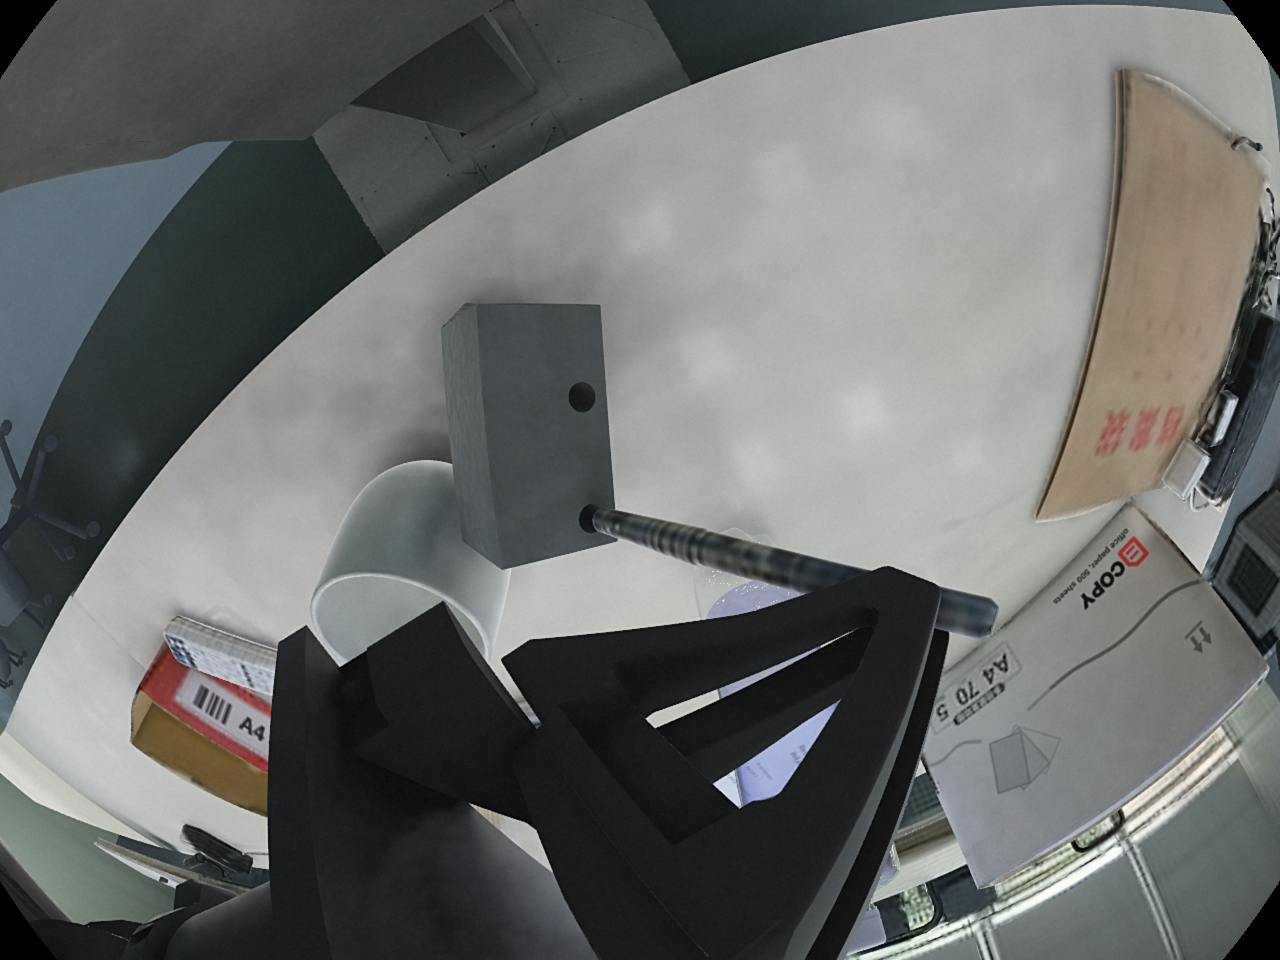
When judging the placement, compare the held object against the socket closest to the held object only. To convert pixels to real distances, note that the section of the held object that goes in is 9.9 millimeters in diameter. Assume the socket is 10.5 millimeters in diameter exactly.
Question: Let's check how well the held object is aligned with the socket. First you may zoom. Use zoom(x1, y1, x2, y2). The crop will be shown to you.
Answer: zoom(550, 460, 660, 570)
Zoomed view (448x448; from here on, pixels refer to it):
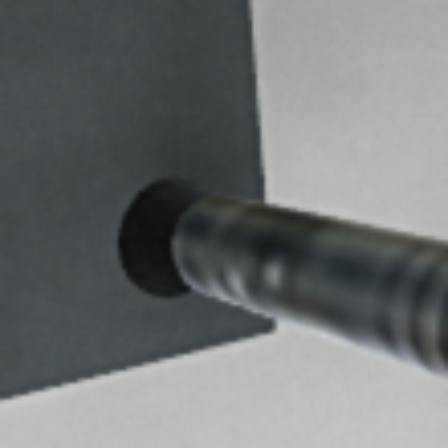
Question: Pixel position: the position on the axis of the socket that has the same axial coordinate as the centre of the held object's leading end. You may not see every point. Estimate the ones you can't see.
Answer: x=202, y=247
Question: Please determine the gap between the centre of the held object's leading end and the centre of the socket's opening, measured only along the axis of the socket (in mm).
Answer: 5.2 mm
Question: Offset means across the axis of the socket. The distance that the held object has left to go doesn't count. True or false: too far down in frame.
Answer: False
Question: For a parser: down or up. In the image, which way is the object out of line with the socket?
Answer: up
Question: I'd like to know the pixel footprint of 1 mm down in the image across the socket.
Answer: 11.5
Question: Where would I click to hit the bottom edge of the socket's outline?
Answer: x=153, y=296
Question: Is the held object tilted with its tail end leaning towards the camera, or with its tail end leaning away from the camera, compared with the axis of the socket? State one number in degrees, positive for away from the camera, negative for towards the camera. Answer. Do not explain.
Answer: +5
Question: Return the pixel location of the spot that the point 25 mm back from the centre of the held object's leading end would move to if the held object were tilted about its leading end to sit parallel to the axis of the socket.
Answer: x=377, y=293
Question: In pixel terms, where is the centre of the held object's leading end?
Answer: x=205, y=240
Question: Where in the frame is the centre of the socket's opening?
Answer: x=171, y=237
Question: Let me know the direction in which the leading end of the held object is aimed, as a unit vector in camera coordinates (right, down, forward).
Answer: [-0.65, -0.11, 0.75]
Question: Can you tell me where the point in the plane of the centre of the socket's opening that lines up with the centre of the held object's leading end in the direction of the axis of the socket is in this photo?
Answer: x=174, y=231
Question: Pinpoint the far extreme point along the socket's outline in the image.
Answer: x=220, y=253
